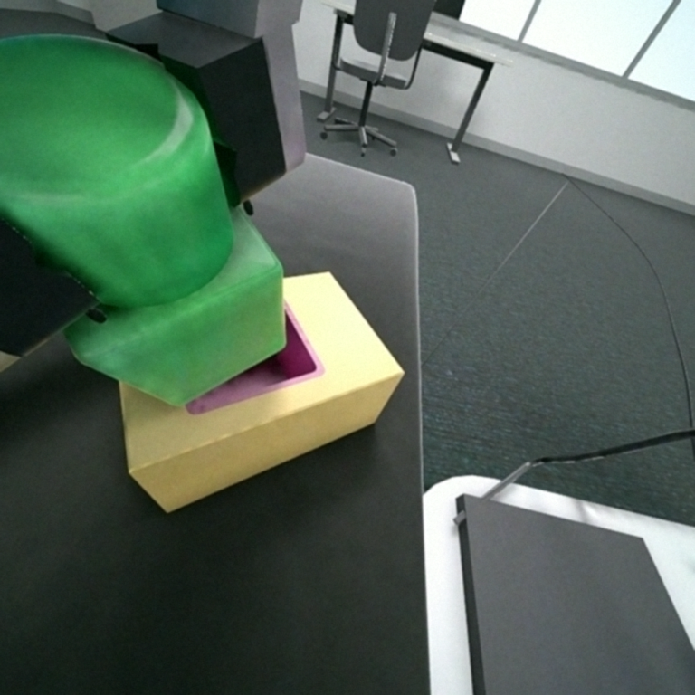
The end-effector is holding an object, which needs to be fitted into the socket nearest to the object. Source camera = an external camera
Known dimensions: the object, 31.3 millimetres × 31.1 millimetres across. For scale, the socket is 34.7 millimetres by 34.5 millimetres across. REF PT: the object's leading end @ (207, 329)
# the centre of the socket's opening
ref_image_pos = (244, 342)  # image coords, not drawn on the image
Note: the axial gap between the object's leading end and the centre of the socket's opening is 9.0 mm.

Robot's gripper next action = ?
Swing the object's upper end 8° right and 19° to the far side, pivoting on its lower end. Roll it 11° clockwise, as seen from its upper end. Move the object 9 mm right and 2 mm to the far side. Then slide it straight in.
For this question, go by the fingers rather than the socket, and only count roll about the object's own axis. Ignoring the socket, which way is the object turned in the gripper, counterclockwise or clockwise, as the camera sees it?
It's turned clockwise in the gripper.
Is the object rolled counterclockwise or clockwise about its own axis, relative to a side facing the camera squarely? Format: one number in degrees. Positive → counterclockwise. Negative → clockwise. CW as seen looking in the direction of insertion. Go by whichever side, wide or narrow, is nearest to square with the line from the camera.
-1
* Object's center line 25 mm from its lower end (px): (173, 276)
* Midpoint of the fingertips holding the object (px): (152, 235)
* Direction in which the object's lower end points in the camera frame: [-0.18, 0.35, 0.92]
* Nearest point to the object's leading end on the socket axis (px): (243, 322)
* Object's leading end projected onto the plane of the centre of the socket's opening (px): (211, 350)
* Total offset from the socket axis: 10 mm
